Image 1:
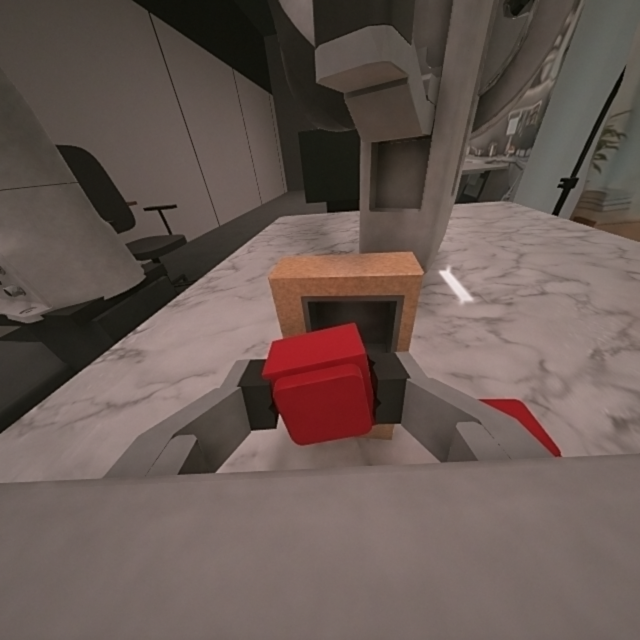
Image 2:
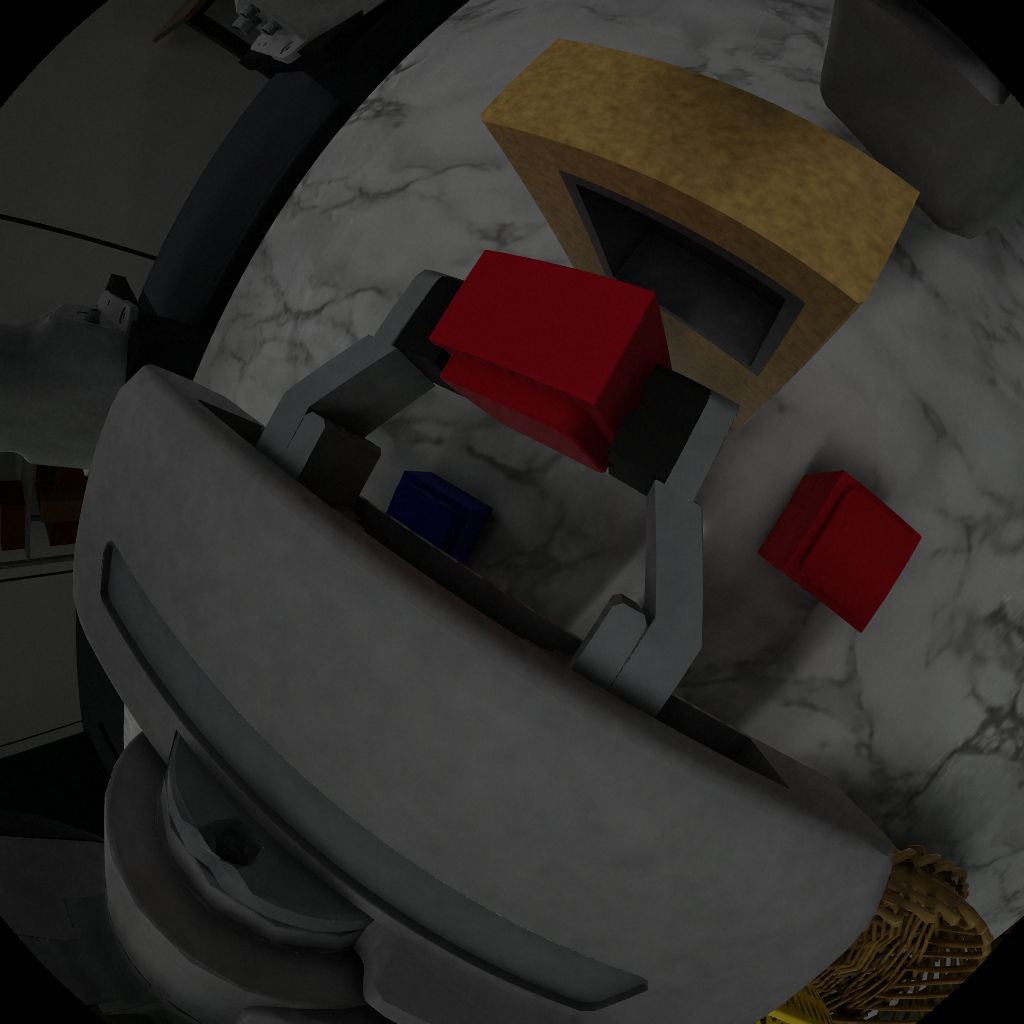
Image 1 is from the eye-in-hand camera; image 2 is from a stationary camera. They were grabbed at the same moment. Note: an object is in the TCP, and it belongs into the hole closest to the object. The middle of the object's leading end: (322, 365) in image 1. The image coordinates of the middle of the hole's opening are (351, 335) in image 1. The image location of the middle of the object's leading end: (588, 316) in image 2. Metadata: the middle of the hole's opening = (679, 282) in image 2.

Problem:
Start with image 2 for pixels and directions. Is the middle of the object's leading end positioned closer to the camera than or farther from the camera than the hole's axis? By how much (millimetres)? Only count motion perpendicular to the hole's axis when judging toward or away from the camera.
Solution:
farther, 8.1 mm

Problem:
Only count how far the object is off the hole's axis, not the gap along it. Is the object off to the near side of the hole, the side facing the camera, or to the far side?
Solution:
far

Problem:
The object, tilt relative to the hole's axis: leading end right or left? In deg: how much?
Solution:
left, 7 deg

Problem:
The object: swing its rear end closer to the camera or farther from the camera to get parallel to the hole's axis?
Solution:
farther

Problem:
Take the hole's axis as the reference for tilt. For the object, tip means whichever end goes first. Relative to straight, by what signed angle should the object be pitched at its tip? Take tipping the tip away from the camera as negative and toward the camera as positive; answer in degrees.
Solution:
+12°

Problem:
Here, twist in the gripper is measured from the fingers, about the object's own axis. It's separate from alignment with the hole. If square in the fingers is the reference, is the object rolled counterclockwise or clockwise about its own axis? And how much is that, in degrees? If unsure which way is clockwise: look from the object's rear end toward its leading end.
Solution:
counterclockwise, 11 deg

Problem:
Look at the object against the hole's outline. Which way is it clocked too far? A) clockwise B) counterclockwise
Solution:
B

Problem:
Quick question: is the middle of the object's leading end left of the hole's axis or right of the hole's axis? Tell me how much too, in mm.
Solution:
left, 9.1 mm

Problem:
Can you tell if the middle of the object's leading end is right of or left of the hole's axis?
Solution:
left
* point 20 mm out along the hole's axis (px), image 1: (350, 371)
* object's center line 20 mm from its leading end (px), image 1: (324, 404)
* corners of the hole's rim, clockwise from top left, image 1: (307, 301), (397, 300), (389, 364), (315, 362)
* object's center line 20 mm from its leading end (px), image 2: (536, 408)
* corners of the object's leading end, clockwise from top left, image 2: (484, 248), (656, 291), (675, 382), (547, 333)
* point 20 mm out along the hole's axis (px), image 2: (612, 372)
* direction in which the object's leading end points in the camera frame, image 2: [0.48, -0.87, -0.07]
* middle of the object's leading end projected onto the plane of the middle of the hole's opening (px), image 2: (628, 263)
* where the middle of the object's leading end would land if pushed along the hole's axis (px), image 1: (326, 343)
